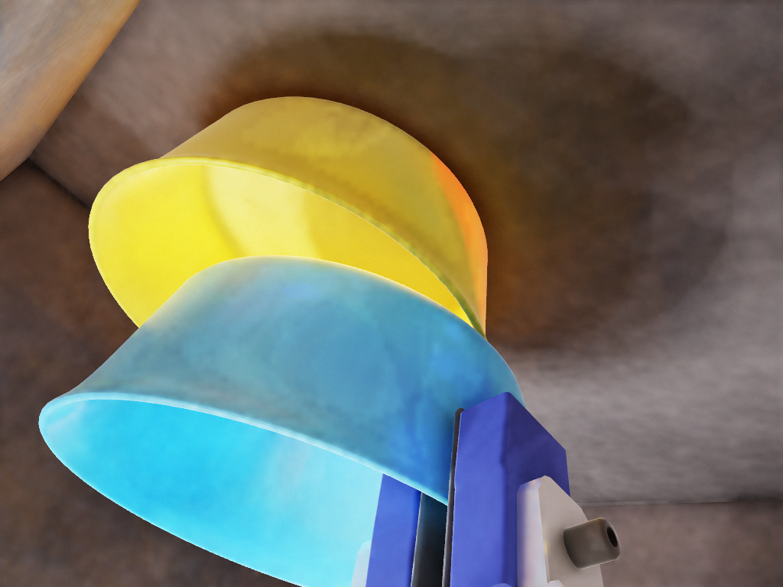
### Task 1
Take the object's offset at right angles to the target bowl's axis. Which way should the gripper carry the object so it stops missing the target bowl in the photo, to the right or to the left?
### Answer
It should carry it to the left.

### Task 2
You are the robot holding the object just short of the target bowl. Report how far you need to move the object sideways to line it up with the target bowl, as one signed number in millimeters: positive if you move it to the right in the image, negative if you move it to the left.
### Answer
-20 mm

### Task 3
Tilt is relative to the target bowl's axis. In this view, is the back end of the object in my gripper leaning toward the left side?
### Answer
No
